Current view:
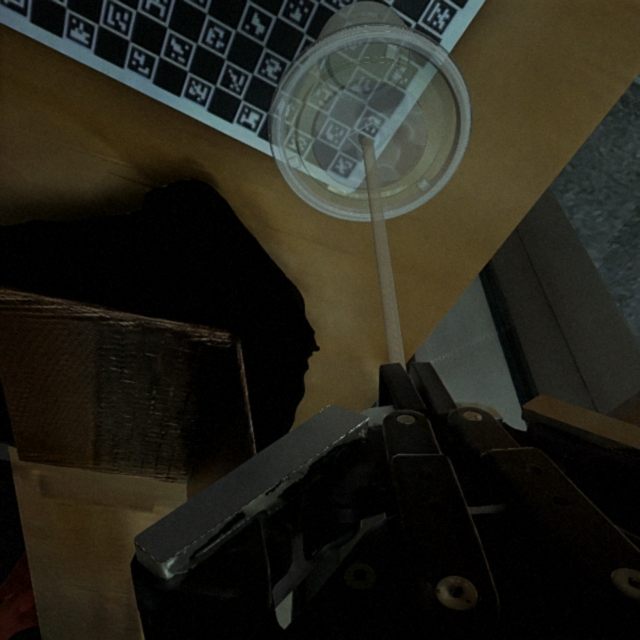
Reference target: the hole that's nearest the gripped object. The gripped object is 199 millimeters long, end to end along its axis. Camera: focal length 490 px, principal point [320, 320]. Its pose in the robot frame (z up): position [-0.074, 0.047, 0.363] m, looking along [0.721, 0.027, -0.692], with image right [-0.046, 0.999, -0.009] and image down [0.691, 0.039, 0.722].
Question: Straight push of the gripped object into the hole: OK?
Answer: Not yet. Tilt the gripped object's rear end 13° toward the viewer, pivoting on its leading end. Then slide it straight in.

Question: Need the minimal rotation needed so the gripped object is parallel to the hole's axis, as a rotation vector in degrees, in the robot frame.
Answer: [3, -12, 0]

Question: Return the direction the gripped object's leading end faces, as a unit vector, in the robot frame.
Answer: [-0.21, -0.06, -0.98]

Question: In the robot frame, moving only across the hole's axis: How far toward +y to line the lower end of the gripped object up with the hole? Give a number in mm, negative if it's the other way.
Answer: 0

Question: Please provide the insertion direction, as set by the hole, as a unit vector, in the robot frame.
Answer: [0.00, 0.00, -1.00]

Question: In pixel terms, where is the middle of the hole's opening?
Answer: [367, 140]

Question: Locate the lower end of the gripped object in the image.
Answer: [367, 141]

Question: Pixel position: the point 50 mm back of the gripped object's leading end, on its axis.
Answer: [377, 216]

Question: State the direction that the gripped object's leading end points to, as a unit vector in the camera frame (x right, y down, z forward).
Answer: [-0.04, -0.85, 0.52]

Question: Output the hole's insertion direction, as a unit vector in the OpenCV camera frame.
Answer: [0.01, -0.72, 0.69]

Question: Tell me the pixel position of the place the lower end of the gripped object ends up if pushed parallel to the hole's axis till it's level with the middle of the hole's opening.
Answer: [367, 140]

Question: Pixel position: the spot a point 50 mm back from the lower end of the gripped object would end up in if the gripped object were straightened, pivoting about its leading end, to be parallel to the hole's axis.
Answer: [374, 196]
